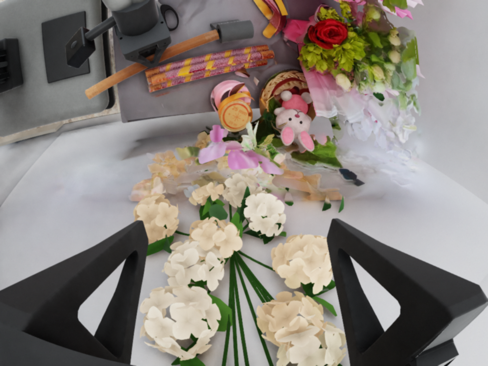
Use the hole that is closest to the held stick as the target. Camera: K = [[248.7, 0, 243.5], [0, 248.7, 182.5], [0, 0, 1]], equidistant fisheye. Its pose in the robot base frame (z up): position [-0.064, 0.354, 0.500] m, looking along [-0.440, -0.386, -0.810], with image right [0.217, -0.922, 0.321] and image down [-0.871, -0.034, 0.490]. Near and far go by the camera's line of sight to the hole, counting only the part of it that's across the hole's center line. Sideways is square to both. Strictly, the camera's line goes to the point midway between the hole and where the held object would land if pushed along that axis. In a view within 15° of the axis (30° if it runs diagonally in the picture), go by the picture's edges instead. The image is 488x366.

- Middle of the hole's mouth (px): [219, 33]
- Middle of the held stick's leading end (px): [217, 34]
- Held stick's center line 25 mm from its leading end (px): [203, 38]
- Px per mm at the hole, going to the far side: 0.1
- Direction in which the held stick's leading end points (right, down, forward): [0.91, -0.41, 0.08]
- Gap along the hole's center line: 4 mm
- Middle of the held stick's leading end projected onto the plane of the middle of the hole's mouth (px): [219, 33]
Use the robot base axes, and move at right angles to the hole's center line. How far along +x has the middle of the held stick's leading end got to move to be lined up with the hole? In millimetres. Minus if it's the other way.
0
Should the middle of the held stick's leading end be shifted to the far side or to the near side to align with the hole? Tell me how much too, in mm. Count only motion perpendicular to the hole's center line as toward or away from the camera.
Hard to tell from this view: somewhere between 18 mm to the near side and 12 mm to the far side. A closer look or another angle would help.
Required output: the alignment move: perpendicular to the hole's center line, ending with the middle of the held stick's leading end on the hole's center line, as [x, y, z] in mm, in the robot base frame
[0.0, 0.0, -5.4]
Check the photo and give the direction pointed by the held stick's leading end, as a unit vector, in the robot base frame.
[0.52, -0.85, 0.03]
